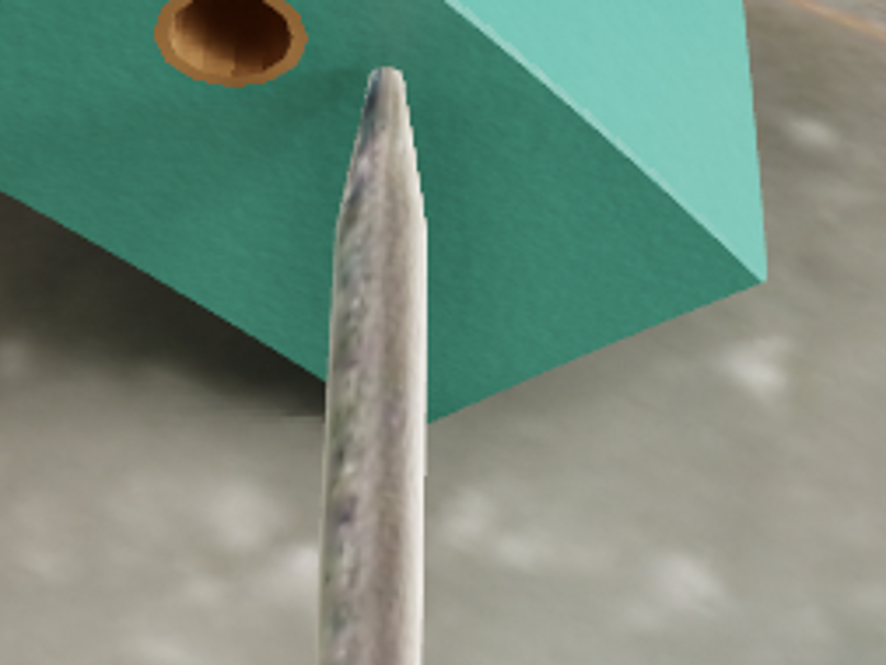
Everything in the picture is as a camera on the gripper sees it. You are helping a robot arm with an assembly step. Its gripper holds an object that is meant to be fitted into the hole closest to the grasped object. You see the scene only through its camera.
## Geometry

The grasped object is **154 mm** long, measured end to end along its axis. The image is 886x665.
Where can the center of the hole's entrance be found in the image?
(230, 35)
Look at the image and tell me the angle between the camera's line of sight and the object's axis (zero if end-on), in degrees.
42°
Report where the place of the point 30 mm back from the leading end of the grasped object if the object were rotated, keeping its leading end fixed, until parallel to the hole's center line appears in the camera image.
(361, 456)
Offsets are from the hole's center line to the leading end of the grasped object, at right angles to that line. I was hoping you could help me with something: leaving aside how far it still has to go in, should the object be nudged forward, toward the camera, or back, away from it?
forward
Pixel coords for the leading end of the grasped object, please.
(386, 78)
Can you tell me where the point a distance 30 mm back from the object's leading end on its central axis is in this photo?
(375, 446)
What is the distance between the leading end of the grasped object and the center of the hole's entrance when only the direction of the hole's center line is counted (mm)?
1.5 mm
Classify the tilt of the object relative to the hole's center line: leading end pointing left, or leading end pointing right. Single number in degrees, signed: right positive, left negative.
-1
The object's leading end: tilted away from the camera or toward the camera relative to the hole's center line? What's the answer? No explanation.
Away
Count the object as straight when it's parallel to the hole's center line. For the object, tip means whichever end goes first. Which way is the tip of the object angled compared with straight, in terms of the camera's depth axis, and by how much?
Away from the camera, 2°
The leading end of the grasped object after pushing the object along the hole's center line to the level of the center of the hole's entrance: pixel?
(387, 62)
